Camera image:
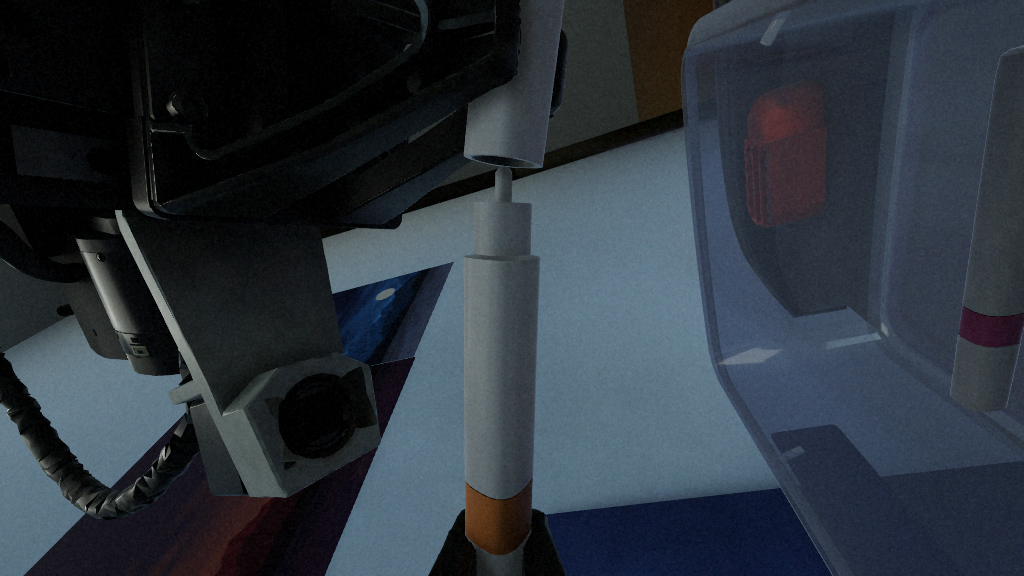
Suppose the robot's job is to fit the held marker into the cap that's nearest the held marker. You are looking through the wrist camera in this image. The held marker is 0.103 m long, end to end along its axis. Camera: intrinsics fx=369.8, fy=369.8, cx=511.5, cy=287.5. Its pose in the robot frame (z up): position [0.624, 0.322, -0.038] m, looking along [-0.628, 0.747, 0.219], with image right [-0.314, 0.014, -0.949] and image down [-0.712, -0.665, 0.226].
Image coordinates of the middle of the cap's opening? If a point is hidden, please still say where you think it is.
(503, 161)

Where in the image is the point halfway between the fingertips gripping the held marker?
(502, 528)

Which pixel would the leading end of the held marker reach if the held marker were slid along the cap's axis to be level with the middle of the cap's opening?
(504, 161)

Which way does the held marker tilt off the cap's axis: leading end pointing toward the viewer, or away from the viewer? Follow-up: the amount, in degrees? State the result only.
1 degree away

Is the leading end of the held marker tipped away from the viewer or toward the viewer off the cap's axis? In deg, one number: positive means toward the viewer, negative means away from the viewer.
-1

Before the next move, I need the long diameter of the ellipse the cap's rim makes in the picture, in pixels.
64

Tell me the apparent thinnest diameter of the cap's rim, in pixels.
9

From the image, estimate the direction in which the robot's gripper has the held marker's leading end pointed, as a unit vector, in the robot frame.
[0.81, 0.51, -0.28]

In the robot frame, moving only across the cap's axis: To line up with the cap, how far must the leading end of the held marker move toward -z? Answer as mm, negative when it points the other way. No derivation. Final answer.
-0.2

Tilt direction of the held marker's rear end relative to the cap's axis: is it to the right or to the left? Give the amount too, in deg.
6 degrees right

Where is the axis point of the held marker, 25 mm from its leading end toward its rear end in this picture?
(501, 306)

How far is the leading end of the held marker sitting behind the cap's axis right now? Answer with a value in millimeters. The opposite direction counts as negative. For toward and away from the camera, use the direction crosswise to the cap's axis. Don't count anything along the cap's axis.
-0.4

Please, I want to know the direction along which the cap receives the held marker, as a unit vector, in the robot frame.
[0.78, 0.50, -0.38]

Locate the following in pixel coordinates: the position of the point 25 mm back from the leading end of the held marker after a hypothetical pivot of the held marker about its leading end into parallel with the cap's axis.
(488, 305)

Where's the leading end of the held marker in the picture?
(503, 166)
